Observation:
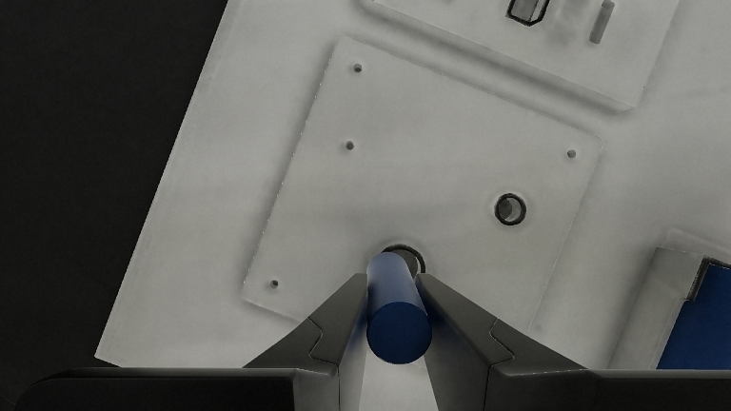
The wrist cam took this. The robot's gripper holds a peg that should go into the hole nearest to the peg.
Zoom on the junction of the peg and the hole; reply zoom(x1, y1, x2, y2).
zoom(320, 210, 450, 340)
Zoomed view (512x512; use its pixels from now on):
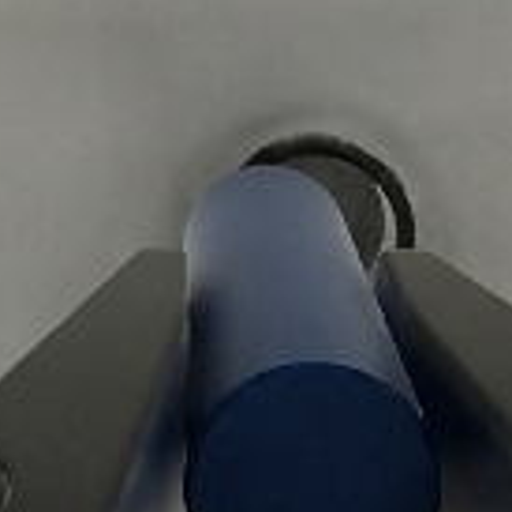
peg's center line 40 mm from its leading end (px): (300, 425)
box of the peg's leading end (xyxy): [185, 164, 346, 321]
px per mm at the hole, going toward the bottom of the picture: 10.0
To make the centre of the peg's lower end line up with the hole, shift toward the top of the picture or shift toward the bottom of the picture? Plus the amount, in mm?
down, 1 mm
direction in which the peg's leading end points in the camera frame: [0.01, -0.11, 0.99]
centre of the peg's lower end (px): (265, 243)
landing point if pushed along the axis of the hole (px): (261, 232)
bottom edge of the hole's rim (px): (313, 325)
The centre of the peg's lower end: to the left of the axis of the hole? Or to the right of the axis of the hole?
left
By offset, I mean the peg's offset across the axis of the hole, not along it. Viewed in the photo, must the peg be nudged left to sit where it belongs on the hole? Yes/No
No
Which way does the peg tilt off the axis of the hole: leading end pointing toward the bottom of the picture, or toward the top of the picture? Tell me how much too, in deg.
up, 4°
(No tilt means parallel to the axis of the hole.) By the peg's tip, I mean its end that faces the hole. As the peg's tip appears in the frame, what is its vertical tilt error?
Tip tilted up
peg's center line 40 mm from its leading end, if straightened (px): (314, 379)
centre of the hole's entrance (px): (313, 240)
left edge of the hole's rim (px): (228, 240)
